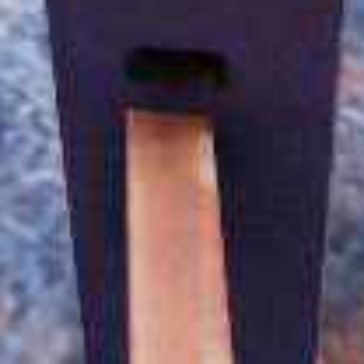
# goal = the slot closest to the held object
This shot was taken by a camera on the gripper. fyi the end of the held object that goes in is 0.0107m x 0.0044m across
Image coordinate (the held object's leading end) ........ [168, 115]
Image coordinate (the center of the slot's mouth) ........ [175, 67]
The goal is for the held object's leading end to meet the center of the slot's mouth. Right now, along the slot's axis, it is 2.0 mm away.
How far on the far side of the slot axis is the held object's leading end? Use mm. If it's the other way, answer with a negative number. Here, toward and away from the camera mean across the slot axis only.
6.0
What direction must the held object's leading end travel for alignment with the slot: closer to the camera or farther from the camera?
closer
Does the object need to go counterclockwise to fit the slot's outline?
Yes
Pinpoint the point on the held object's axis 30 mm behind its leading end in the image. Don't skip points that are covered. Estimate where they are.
[175, 307]
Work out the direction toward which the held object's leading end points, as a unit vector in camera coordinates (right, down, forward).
[-0.01, -0.76, 0.65]
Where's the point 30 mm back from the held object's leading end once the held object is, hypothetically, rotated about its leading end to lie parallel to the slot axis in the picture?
[128, 297]
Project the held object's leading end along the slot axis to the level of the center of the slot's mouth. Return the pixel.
[170, 104]
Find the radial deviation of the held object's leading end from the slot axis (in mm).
6.0 mm
